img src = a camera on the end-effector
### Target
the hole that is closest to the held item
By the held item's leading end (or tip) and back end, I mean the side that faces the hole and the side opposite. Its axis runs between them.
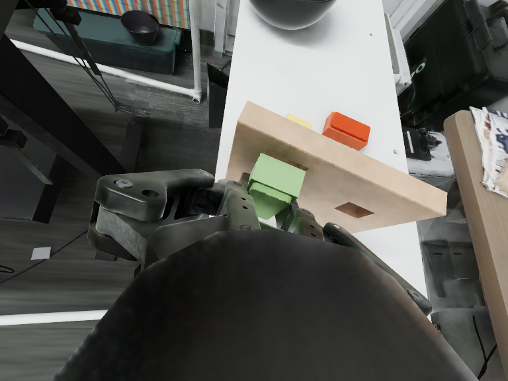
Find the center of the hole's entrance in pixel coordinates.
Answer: (274, 175)

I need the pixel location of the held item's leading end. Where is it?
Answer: (270, 179)

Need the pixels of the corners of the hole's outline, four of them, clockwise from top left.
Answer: (265, 148), (309, 168), (280, 194), (249, 180)

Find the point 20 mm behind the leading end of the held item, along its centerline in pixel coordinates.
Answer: (262, 202)

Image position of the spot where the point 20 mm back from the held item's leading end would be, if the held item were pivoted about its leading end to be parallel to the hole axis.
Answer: (261, 202)

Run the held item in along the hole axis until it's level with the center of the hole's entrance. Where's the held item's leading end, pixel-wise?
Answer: (274, 169)

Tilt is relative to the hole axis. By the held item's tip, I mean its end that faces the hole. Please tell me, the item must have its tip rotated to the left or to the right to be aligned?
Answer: To the right.

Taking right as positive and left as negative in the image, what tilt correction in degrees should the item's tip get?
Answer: 2°

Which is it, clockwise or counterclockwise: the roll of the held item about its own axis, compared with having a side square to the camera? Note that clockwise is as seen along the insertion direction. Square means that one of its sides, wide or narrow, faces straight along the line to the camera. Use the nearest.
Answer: Clockwise

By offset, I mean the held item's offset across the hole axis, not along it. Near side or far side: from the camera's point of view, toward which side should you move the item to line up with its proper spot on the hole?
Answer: Far side

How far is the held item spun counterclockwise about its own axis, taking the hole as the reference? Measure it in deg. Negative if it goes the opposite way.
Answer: 0
